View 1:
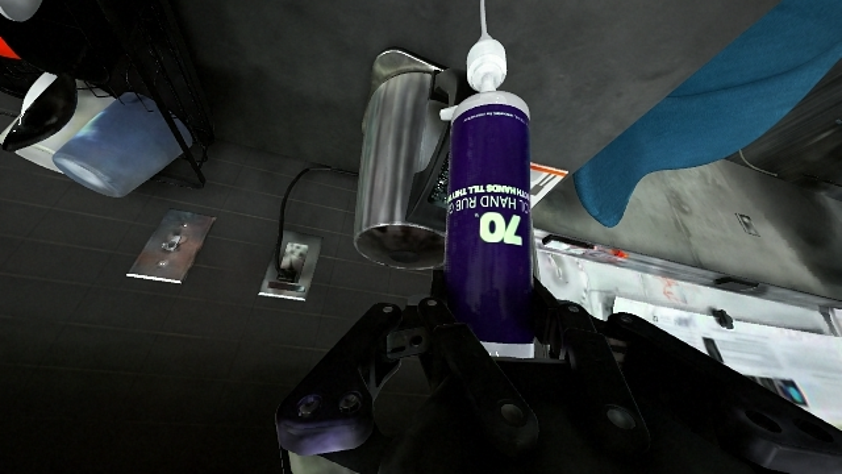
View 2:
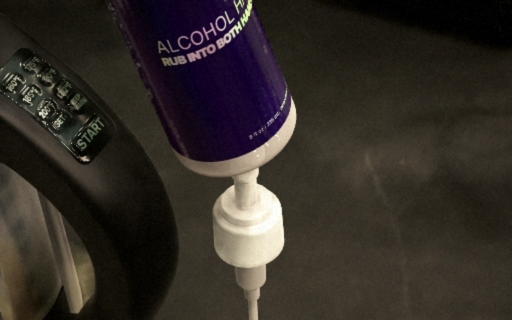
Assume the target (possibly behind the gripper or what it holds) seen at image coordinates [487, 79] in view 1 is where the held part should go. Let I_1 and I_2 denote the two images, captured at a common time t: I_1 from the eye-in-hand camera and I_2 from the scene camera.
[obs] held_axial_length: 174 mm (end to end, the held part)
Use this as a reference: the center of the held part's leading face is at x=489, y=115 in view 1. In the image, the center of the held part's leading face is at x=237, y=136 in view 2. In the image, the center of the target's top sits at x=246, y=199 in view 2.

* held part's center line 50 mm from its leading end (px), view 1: x=487, y=188
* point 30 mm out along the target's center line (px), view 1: x=488, y=108
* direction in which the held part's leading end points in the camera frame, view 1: [0.07, -0.97, 0.24]
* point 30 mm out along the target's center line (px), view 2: x=242, y=143
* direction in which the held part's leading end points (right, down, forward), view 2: [0.29, 0.69, 0.66]
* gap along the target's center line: 34.1 mm
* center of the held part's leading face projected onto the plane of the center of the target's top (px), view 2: x=242, y=199
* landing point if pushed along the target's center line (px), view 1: x=486, y=82
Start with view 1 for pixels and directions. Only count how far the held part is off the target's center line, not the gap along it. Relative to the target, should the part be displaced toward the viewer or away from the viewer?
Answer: Toward the viewer
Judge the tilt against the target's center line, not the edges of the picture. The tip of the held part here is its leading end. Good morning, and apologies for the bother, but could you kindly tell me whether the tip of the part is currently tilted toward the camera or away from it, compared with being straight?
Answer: Toward
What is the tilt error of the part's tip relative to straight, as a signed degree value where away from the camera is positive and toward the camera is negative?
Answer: -14°
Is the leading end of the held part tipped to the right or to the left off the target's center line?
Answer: right
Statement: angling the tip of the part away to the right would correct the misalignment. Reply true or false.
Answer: false
